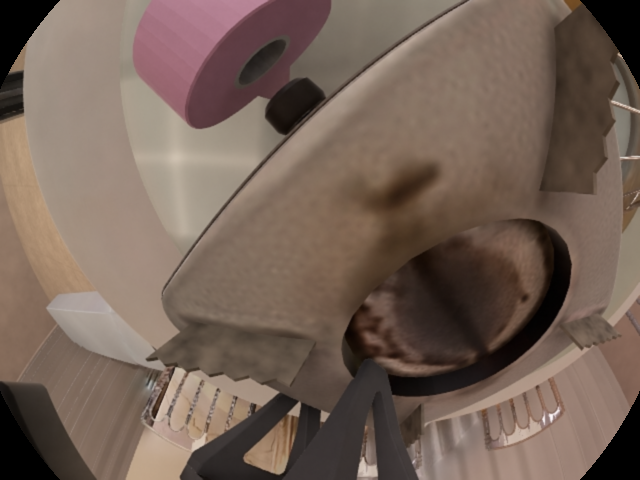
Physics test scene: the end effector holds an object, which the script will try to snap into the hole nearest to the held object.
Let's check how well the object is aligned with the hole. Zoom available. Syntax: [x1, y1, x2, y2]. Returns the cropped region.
[180, 0, 450, 270]
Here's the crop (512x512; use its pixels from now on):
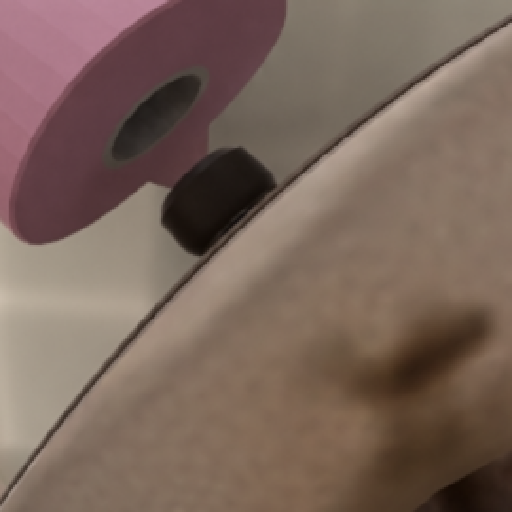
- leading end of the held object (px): (194, 178)
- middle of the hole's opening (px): (156, 118)
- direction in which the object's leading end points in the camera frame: [-0.69, -0.65, -0.32]
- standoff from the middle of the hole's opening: 15.0 mm
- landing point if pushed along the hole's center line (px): (137, 126)
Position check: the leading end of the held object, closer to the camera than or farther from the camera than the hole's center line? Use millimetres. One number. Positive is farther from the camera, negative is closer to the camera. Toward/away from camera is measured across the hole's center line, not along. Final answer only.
-4.6
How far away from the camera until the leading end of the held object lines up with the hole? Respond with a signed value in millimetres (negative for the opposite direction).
4.6
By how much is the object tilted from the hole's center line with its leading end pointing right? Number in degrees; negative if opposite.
0
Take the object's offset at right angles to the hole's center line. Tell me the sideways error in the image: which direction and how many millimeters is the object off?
Left, 3.5 mm
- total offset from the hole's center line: 5.8 mm
